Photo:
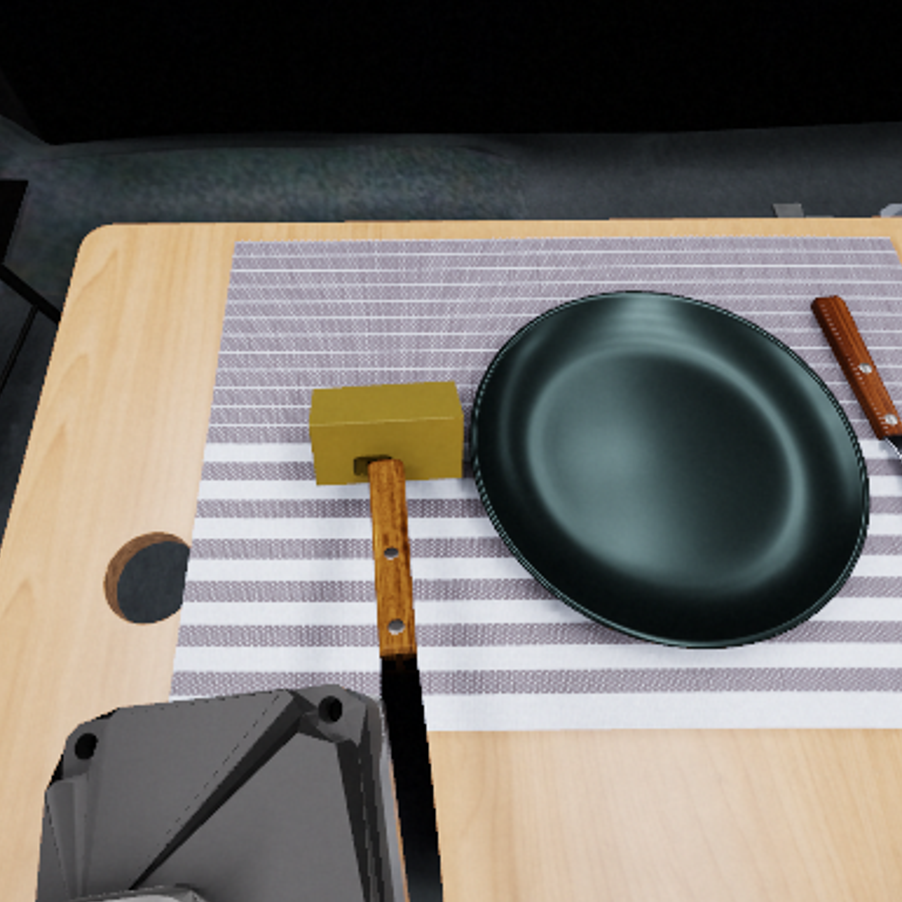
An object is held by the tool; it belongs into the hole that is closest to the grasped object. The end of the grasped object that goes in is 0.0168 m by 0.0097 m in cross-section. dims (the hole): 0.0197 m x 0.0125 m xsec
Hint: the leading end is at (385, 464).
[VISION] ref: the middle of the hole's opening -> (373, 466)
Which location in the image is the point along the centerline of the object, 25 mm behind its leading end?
(388, 503)
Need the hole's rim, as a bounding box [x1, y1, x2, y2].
[352, 455, 393, 476]
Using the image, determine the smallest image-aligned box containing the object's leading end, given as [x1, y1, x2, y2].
[370, 457, 400, 471]
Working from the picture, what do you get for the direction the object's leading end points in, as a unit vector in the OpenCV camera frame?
[-0.05, -0.66, 0.75]
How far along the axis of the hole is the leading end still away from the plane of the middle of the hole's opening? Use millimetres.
11.5 mm
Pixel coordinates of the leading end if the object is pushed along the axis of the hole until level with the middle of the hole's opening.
(385, 450)
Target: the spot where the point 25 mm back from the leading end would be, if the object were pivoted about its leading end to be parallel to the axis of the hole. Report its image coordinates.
(387, 498)
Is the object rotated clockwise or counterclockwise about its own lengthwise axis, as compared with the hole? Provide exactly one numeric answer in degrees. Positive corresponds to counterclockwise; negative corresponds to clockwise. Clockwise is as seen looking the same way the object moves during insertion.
3
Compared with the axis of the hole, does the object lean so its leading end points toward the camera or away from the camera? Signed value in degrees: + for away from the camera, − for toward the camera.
-7
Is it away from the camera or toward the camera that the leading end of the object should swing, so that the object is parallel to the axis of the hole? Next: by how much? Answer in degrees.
7° away
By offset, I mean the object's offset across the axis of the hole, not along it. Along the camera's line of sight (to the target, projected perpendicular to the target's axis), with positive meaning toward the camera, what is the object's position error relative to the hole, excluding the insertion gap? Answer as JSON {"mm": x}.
{"mm": 8.9}
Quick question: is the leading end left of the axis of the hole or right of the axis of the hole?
Right
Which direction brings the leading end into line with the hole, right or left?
Left
